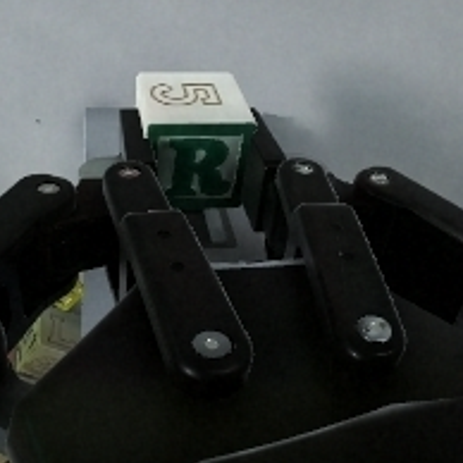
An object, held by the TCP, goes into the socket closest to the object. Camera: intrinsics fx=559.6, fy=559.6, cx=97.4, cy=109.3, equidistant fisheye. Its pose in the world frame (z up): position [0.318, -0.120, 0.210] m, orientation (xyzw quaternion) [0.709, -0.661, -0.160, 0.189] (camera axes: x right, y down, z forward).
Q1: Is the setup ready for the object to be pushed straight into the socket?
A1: Not yet. Move the object 2.8 mm to the left and 1.7 mm nearer to the camera. Then guide it straight in.
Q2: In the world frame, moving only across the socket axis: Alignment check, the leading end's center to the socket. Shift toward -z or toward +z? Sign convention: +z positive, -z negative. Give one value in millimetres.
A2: 1.1
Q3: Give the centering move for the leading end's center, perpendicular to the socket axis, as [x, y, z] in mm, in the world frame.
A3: [-0.1, 3.1, 1.1]
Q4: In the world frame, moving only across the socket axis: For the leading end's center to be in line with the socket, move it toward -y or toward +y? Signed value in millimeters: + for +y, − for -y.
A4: 3.1
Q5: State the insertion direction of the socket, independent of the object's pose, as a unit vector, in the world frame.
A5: [-1.00, -0.05, 0.00]
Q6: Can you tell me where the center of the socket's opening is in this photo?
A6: (171, 210)
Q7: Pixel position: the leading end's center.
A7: (184, 179)
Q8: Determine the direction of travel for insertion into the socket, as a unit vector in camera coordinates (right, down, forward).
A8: [-0.03, 0.88, 0.48]
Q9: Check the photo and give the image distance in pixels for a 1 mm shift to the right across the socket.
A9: 3.1
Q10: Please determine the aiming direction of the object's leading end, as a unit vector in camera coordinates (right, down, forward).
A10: [0.00, 0.87, 0.50]
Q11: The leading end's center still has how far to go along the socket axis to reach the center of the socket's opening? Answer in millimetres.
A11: 11.6 mm
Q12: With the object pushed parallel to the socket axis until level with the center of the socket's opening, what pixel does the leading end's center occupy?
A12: (180, 208)
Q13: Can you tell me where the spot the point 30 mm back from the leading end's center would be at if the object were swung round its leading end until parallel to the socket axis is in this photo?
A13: (195, 94)
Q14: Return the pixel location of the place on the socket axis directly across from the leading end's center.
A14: (175, 181)
